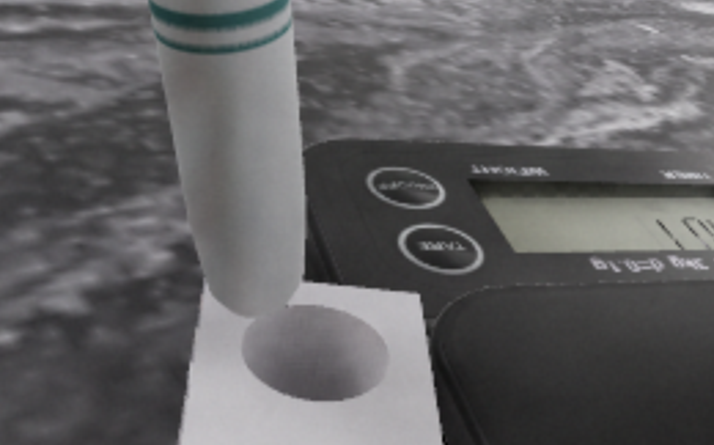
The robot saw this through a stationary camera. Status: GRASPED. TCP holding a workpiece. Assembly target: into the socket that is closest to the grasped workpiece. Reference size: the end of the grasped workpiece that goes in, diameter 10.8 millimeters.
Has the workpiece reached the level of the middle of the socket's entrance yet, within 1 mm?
no
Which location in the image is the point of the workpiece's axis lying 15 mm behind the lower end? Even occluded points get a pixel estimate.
(243, 172)
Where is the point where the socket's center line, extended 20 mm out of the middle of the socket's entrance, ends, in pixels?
(355, 179)
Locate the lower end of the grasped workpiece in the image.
(259, 300)
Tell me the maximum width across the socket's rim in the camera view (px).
150
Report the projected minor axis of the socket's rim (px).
95
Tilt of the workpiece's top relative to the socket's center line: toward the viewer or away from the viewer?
toward
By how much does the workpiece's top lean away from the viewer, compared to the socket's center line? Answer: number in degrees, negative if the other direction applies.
-6
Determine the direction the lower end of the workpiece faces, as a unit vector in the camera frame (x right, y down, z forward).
[-0.04, 0.86, 0.51]
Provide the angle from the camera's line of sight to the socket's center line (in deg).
51
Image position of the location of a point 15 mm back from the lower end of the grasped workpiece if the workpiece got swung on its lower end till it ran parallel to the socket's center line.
(284, 166)
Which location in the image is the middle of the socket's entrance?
(316, 350)
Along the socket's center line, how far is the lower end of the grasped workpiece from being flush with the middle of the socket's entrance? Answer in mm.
5.3 mm
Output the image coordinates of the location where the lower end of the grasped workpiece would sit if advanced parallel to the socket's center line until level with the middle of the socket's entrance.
(250, 343)
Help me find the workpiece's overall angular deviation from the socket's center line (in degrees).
14
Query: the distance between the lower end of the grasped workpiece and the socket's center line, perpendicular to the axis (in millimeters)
6.5
